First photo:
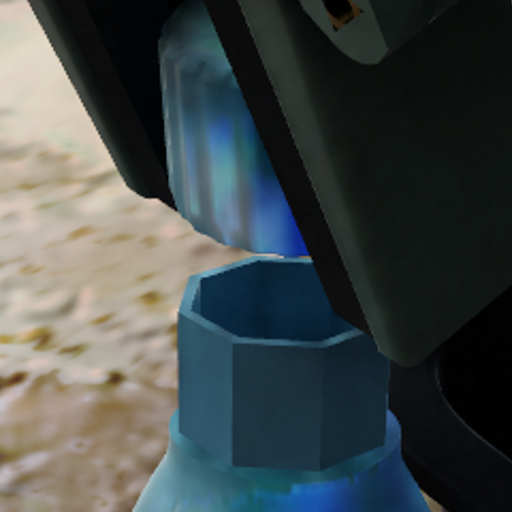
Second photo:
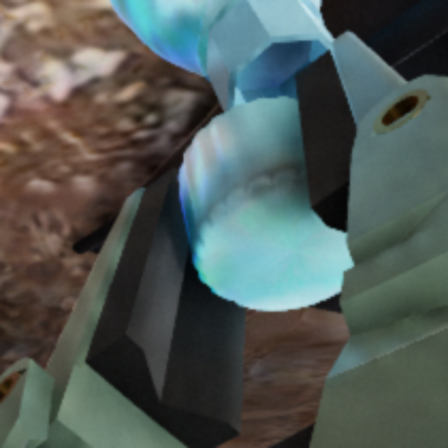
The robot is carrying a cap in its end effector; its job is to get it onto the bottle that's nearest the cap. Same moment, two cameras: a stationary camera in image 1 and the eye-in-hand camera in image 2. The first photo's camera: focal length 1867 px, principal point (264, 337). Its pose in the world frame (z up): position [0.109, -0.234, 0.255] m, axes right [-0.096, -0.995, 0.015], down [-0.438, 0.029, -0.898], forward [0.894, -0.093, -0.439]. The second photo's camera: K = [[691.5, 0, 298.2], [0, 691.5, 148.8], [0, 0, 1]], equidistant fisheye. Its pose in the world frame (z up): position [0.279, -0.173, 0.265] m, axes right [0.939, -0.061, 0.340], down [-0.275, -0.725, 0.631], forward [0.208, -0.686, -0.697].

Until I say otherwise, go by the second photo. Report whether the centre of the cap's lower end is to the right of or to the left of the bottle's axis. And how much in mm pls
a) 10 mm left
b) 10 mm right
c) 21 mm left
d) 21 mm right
a

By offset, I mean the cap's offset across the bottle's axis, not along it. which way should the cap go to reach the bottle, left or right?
right

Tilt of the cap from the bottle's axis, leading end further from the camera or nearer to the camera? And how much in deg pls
Further, 7 degrees
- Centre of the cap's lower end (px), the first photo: (316, 185)
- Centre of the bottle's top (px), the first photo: (287, 299)
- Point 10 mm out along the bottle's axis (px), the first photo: (289, 221)
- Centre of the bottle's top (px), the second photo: (288, 89)
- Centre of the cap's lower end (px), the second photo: (268, 171)
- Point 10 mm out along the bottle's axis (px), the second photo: (306, 119)
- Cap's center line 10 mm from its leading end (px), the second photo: (280, 209)
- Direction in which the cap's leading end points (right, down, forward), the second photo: [-0.23, -0.59, 0.77]
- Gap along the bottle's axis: 18 mm
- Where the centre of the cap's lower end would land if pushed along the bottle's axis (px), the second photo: (239, 109)
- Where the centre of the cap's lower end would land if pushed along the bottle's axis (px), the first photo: (312, 337)
